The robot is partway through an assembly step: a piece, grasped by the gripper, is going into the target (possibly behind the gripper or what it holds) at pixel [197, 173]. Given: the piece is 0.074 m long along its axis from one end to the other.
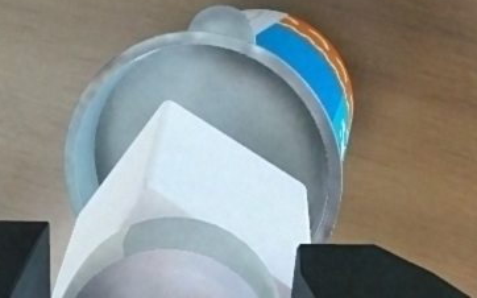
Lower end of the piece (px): (194, 204)
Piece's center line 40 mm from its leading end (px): (180, 271)
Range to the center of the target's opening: 17.2 cm
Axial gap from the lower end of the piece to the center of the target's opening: 17.2 mm
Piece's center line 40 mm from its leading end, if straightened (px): (127, 291)
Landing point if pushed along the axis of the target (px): (214, 179)
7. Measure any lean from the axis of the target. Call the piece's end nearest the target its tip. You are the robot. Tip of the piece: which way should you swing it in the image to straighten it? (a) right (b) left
a
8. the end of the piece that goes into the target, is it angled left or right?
left
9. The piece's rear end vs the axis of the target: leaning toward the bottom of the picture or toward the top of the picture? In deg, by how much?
Up, 5°
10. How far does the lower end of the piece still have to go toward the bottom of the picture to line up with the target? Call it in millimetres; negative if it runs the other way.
-1.3
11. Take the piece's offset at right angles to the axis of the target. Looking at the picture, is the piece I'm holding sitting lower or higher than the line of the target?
lower
